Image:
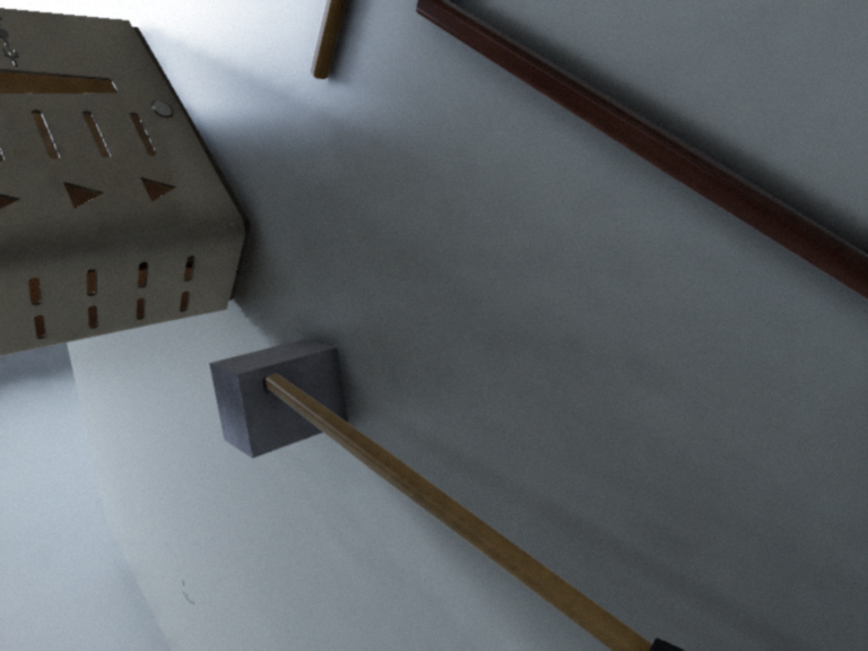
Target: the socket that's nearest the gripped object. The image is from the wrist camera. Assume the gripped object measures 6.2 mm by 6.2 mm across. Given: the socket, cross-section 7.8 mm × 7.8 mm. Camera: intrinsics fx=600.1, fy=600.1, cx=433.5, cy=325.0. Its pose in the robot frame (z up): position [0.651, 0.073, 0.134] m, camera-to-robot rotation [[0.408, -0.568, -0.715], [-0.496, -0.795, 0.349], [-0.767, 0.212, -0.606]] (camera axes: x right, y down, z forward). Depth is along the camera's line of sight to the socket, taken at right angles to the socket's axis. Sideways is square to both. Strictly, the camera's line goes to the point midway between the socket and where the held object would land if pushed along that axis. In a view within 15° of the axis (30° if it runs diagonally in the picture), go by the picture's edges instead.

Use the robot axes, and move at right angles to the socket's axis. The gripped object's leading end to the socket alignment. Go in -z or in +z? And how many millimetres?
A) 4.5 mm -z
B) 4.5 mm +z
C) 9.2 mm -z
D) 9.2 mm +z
A
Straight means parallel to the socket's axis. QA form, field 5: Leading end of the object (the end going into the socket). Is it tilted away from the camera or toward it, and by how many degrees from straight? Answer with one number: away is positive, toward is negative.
2°
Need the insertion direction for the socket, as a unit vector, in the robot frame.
[-0.76, 0.65, 0.00]
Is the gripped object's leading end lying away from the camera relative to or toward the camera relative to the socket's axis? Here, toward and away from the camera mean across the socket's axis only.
Toward
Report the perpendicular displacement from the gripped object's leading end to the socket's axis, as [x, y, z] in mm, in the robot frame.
[-3.0, -3.5, -4.5]
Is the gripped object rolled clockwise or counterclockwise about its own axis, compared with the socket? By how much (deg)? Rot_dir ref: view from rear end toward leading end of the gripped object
8 deg counterclockwise
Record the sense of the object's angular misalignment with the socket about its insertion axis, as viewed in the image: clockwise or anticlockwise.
anticlockwise
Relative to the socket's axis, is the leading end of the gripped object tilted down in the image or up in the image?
Up
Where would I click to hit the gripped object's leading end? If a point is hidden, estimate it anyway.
(272, 381)
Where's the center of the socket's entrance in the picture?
(271, 383)
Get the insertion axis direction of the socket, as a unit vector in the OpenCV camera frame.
[-0.63, -0.09, 0.77]
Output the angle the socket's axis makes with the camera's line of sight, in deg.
26
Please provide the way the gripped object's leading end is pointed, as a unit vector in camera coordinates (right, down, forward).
[-0.56, -0.18, 0.81]
